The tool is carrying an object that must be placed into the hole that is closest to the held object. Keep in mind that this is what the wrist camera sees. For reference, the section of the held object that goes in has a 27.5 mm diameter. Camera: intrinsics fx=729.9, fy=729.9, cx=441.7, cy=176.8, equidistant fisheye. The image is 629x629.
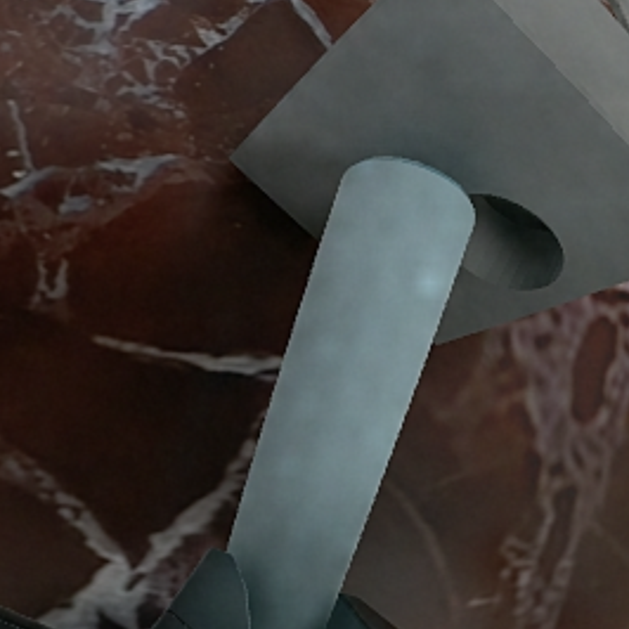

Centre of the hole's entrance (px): x=499, y=244
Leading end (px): x=412, y=190
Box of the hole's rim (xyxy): [437, 194, 563, 290]
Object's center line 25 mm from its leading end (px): x=374, y=299
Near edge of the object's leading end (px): x=427, y=158
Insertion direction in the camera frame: [0.41, -0.64, 0.64]
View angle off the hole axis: 52°
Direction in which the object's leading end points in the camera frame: [0.26, -0.80, 0.54]
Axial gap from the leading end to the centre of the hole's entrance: 4.3 mm

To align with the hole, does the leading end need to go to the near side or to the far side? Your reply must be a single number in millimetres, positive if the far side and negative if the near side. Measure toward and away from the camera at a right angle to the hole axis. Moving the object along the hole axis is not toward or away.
+6.4

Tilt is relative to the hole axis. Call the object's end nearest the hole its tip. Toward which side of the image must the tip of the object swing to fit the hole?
Right

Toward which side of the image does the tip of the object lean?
Left

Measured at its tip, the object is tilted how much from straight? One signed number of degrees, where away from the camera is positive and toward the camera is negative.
-7°

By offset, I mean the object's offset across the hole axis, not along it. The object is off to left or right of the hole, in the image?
Left

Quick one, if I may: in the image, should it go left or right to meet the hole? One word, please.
right
